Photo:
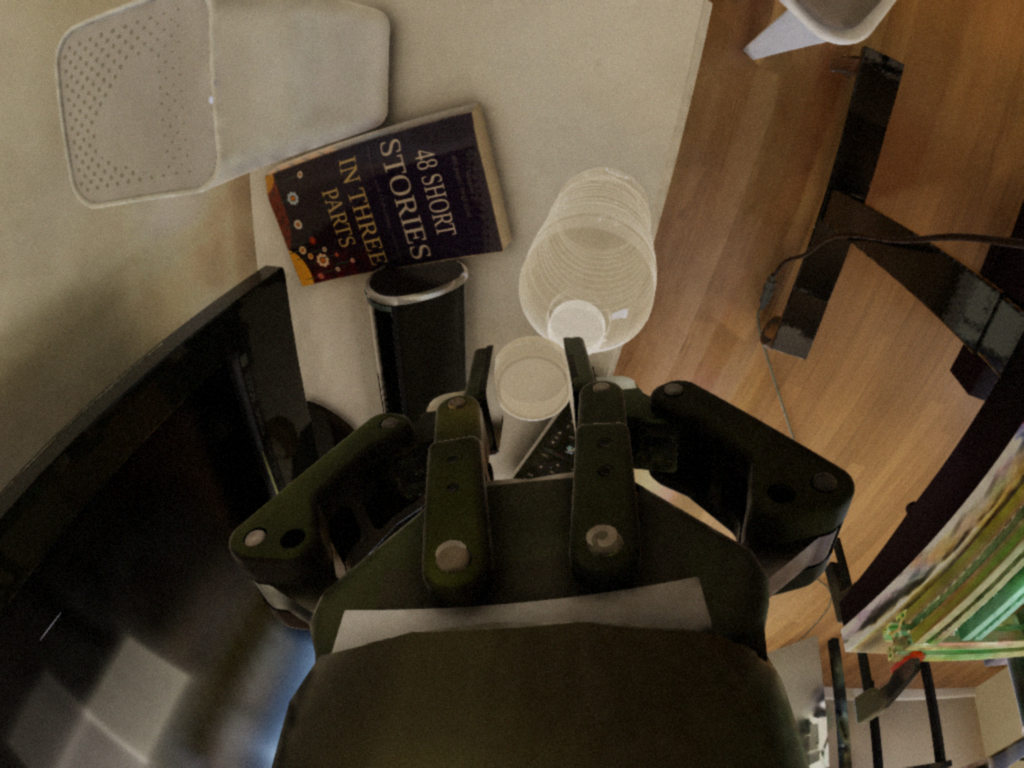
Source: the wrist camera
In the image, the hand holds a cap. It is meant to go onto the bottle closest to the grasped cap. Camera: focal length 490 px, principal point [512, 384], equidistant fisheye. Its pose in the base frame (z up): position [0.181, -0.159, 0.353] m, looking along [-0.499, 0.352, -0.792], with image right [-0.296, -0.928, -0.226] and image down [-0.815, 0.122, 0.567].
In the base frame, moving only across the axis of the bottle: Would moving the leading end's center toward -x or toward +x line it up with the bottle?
+x

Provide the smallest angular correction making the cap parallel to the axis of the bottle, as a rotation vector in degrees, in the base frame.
[-13, -3, 0]

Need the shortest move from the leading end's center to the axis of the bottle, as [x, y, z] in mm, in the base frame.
[0.9, -12.9, 0.0]

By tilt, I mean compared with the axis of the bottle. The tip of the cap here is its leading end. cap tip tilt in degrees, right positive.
-10

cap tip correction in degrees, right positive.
10

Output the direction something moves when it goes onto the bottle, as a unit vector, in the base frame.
[0.00, 0.00, -1.00]

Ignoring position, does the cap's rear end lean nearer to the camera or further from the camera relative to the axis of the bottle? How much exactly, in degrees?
9° nearer

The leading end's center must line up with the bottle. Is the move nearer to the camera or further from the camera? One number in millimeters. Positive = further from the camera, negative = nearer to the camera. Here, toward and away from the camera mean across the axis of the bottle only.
-7.1

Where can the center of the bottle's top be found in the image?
[575, 332]

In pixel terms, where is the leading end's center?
[532, 372]

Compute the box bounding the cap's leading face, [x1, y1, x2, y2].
[493, 335, 572, 406]

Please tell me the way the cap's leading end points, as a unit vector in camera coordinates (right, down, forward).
[0.03, -0.49, 0.87]

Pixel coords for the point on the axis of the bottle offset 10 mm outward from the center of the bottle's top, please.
[572, 346]

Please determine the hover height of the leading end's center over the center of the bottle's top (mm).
23.0

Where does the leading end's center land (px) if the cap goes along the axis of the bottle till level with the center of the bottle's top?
[544, 339]
